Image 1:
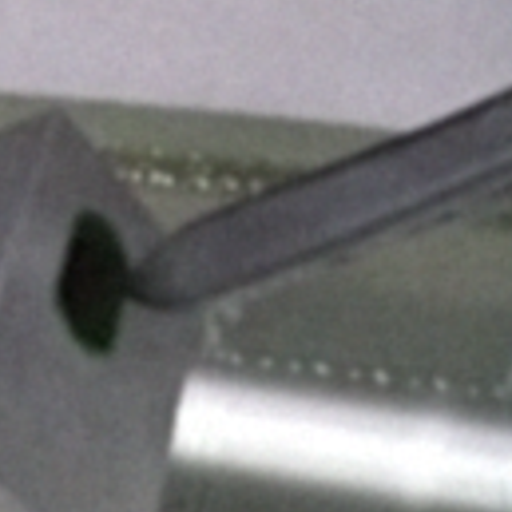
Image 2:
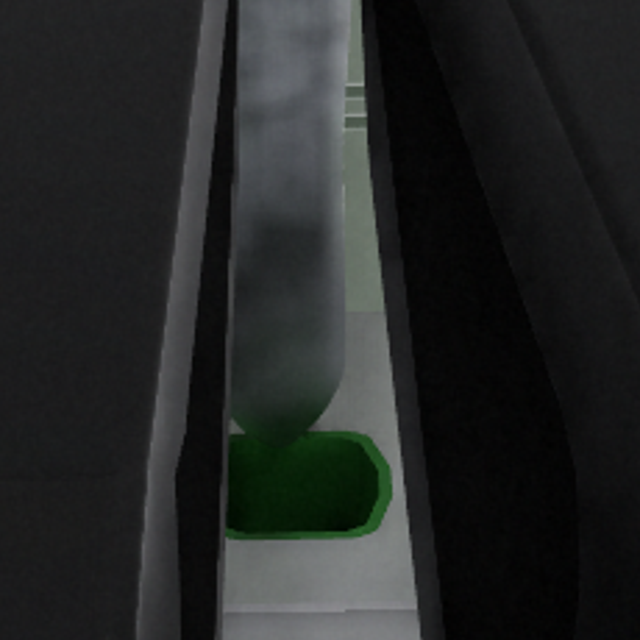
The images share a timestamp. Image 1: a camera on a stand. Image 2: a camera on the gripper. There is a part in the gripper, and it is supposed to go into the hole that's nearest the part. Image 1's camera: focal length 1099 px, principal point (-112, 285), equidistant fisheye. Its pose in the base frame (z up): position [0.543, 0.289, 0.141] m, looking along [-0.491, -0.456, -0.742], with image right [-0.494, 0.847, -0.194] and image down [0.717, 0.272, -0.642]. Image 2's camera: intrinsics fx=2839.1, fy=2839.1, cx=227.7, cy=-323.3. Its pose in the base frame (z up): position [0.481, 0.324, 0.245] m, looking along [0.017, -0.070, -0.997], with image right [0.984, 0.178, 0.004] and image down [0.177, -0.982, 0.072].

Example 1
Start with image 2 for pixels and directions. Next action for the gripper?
Tilt the part's tail end 5° further from the camera, pivoting on its leading end. Shift the part 2.5 mm nearer to the camera. Then guide it straight in.
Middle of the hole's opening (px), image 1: (94, 280)
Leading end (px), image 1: (129, 291)
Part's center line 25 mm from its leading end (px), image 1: (429, 178)
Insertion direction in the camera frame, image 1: [-0.68, 0.23, 0.69]
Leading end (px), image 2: (279, 436)
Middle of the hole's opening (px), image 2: (291, 484)
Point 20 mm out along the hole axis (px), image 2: (292, 254)
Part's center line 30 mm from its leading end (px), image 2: (278, 108)
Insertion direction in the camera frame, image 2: [0.01, 0.81, 0.59]
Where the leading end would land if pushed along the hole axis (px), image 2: (279, 450)
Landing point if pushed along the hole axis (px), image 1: (115, 295)
